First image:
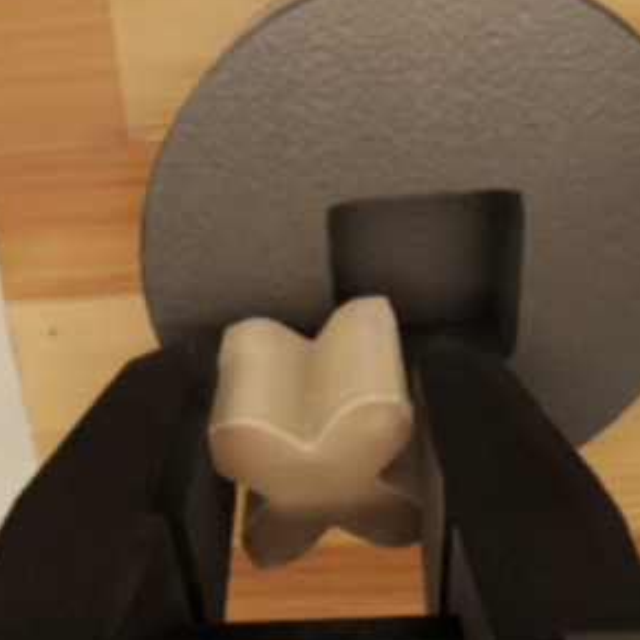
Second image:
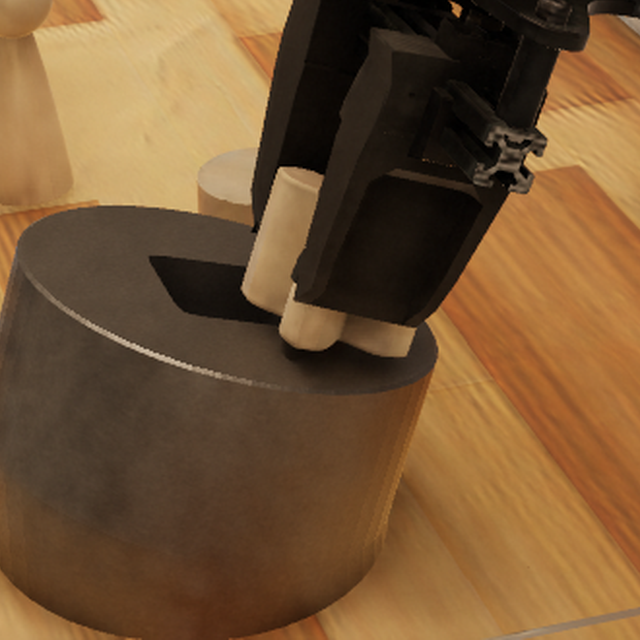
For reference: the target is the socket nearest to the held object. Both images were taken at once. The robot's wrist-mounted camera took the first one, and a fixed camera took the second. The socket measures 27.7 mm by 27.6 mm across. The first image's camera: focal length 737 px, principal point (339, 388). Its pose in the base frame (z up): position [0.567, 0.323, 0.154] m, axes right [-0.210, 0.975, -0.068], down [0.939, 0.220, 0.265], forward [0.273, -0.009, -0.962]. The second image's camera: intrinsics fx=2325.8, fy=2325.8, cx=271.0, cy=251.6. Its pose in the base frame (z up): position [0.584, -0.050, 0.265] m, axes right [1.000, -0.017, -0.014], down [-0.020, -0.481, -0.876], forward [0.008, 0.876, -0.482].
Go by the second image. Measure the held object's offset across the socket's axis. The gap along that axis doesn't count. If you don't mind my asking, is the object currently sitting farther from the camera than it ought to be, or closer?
closer
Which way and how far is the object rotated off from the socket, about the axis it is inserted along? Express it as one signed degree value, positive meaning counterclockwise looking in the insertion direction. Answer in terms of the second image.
+8°
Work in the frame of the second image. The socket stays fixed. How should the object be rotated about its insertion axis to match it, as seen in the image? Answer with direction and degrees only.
clockwise 8 degrees
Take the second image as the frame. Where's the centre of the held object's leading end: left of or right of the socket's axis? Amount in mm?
right, 18.0 mm
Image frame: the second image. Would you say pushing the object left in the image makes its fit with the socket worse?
No
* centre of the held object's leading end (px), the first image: (322, 376)
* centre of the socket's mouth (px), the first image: (425, 287)
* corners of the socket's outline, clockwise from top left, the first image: (322, 201), (528, 186), (515, 362), (337, 374)
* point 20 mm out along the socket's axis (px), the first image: (444, 356)
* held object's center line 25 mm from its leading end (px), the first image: (321, 487)
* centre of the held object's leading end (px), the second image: (320, 325)
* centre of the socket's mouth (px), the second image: (230, 291)
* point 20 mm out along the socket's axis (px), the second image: (257, 194)
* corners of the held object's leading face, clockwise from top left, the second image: (234, 289), (348, 301), (408, 361), (291, 350)
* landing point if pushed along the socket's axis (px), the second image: (317, 335)
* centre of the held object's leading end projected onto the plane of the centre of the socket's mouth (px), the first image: (322, 369)
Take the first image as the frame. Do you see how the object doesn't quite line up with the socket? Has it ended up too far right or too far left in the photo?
It's ended up too far left.
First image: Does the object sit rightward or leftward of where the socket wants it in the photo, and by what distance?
Leftward, 16.7 mm
